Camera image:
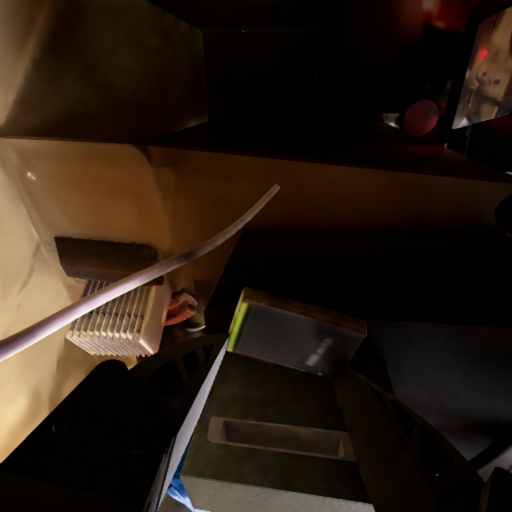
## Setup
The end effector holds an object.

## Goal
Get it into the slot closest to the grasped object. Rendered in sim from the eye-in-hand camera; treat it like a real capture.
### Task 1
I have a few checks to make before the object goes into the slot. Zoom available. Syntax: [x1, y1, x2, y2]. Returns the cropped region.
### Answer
[200, 240, 430, 470]
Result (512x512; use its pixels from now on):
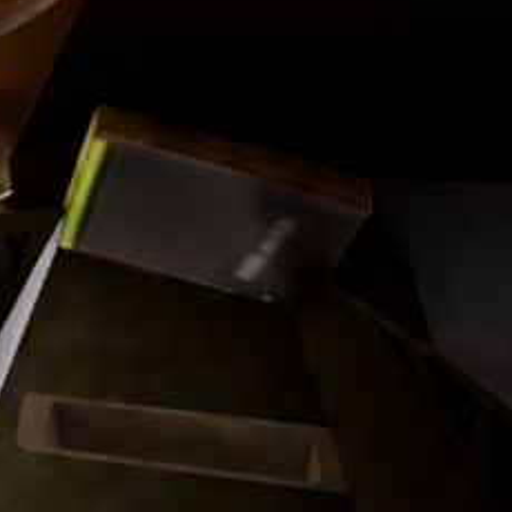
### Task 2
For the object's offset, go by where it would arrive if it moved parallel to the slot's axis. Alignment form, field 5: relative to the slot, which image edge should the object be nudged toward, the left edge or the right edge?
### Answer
Left edge
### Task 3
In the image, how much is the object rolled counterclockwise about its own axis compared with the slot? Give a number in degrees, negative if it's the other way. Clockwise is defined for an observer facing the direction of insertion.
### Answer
+1
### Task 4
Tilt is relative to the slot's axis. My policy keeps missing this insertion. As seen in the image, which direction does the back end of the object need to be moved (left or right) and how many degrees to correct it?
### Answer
Left, 15 degrees
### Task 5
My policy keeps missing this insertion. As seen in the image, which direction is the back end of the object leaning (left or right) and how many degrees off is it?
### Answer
Right, 15 degrees
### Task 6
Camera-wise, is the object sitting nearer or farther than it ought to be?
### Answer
farther
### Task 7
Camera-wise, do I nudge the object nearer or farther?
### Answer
nearer
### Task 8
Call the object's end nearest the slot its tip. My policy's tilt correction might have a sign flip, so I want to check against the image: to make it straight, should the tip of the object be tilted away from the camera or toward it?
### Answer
The tip should be tilted toward the camera.
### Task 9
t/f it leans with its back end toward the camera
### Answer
true
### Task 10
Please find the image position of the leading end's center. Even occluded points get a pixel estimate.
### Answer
x=180, y=270
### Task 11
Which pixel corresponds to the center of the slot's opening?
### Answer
x=177, y=439
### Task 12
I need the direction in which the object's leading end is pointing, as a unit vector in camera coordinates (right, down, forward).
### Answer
[-0.19, 0.81, 0.56]
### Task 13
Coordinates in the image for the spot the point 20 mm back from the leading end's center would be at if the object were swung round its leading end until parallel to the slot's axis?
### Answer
x=178, y=205
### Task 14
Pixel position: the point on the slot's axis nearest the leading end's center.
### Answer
x=173, y=344
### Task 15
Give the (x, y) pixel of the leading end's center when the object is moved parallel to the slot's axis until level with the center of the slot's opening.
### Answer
x=184, y=363
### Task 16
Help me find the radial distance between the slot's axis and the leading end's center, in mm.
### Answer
18.0
